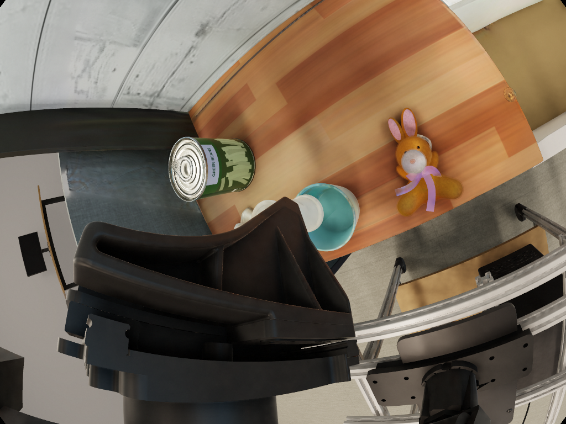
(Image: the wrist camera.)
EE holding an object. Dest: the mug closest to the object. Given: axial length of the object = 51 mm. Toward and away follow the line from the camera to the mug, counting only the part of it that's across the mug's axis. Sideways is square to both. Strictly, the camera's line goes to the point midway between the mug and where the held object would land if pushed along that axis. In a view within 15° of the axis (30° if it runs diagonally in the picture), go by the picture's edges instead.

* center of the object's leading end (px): (307, 213)
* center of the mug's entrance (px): (321, 218)
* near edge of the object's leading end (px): (322, 204)
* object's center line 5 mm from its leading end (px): (304, 213)
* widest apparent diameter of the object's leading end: 37 px
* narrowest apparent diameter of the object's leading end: 33 px
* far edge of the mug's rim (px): (296, 230)
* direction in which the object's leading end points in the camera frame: [0.54, -0.13, 0.83]
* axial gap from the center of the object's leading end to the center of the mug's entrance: 14.1 mm
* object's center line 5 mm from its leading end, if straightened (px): (304, 214)
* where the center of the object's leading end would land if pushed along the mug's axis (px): (314, 209)
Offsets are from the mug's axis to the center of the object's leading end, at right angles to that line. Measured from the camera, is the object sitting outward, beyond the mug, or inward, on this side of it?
Outward
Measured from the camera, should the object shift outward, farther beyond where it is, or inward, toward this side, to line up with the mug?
Inward
